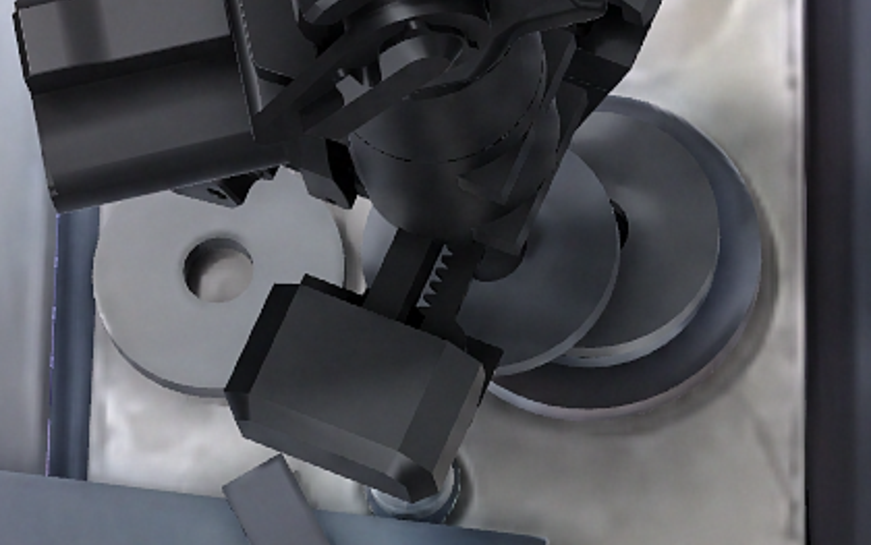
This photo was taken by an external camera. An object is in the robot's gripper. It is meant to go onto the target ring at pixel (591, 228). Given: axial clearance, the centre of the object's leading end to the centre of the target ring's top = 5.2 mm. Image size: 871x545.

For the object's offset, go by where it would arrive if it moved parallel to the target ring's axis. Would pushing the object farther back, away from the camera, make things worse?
No
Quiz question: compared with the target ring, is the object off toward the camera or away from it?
Toward it
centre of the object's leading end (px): x=492, y=255
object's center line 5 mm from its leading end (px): x=490, y=249
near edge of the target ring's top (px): x=609, y=347
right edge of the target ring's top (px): x=718, y=210
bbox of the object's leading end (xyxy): [366, 137, 619, 376]
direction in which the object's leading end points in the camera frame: [0.11, 0.35, 0.93]
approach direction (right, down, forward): [0.02, 0.37, 0.93]
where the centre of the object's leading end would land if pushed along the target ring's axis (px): x=493, y=262
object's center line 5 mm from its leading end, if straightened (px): x=491, y=249
